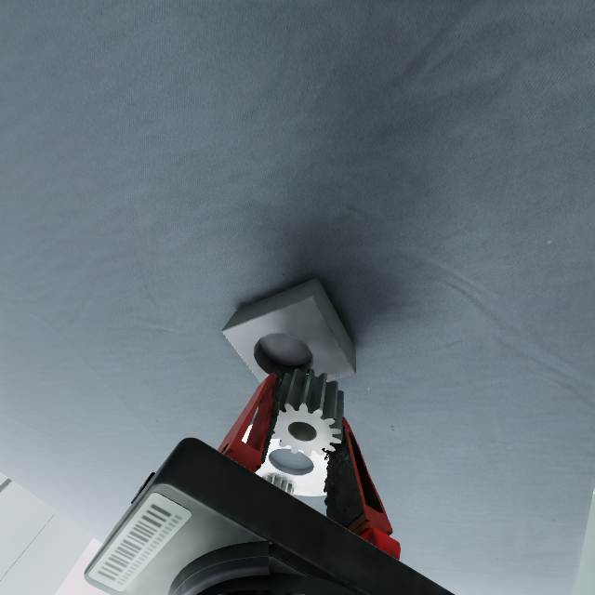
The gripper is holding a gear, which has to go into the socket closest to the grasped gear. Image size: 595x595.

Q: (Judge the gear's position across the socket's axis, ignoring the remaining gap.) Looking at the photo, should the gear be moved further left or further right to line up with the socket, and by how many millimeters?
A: Further left, 22.8 mm
